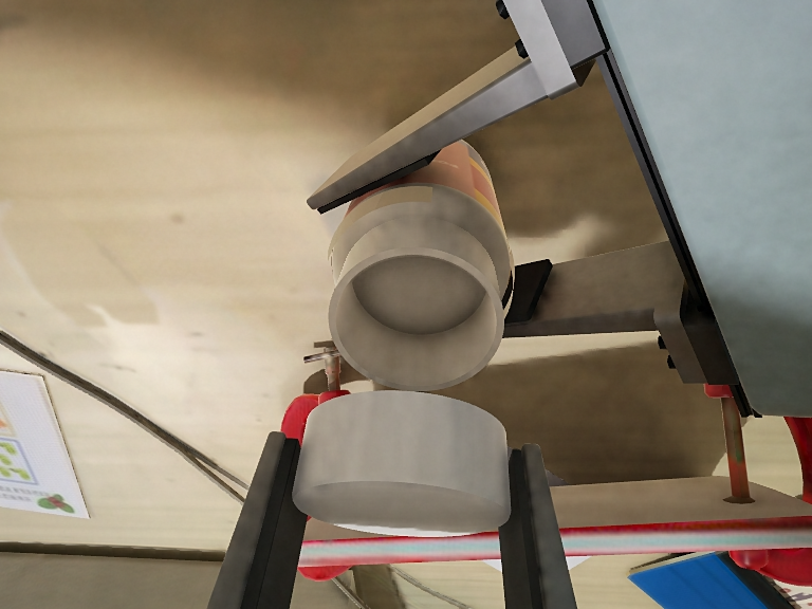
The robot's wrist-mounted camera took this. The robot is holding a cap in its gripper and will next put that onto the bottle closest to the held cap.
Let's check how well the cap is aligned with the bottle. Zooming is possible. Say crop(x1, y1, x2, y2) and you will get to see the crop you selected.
crop(170, 169, 610, 609)
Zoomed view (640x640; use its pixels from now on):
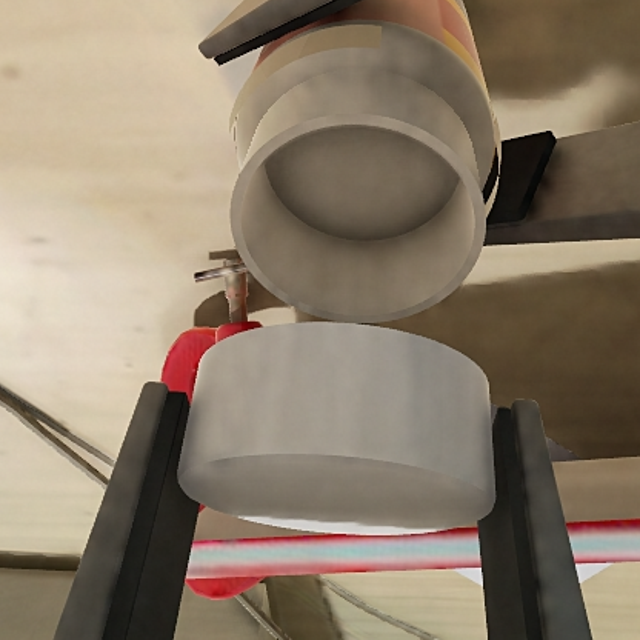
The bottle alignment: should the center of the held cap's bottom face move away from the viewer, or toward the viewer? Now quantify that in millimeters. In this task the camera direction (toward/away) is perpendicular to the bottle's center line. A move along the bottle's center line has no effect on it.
toward, 25 mm
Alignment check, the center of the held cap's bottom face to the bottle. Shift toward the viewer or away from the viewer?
toward
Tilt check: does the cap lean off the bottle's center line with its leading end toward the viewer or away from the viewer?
toward
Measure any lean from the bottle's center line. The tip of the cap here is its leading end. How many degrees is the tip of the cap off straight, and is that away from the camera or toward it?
20°, toward the camera
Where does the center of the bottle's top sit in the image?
(356, 229)
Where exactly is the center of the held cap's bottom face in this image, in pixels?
(342, 387)
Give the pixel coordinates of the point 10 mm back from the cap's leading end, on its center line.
(338, 442)
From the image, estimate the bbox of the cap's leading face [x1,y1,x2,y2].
[198, 322, 488, 433]
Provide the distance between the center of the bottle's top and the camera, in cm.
12.3 cm
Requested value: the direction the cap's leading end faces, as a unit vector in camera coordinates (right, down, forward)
[0.07, -0.80, 0.60]
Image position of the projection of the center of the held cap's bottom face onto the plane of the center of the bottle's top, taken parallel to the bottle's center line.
(346, 329)
